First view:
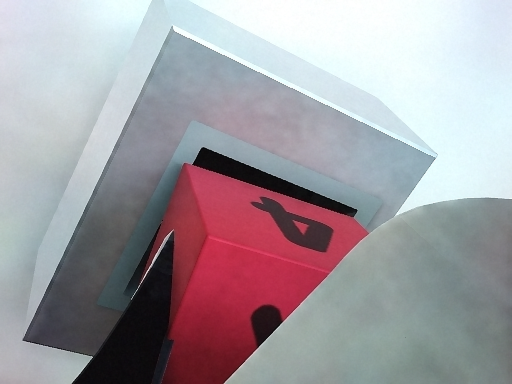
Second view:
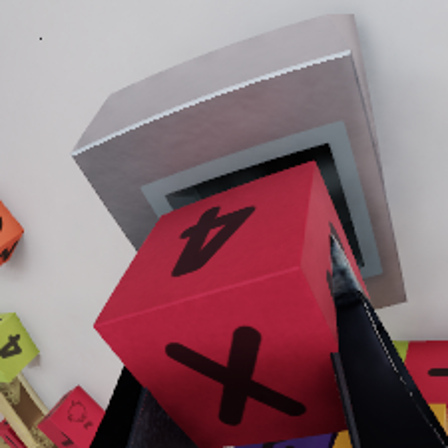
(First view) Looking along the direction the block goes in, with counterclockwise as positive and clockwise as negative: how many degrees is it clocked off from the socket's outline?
5°
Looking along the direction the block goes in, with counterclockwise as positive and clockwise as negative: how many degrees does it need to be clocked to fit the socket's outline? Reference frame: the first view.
-5°
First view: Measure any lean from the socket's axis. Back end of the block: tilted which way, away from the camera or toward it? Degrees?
Toward the camera, 12°
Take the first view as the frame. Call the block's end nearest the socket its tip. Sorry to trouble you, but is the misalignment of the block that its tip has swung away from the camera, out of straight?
Yes
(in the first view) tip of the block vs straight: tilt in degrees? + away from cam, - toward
+12°
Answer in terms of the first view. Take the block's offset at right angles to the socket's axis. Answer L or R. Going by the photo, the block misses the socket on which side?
L
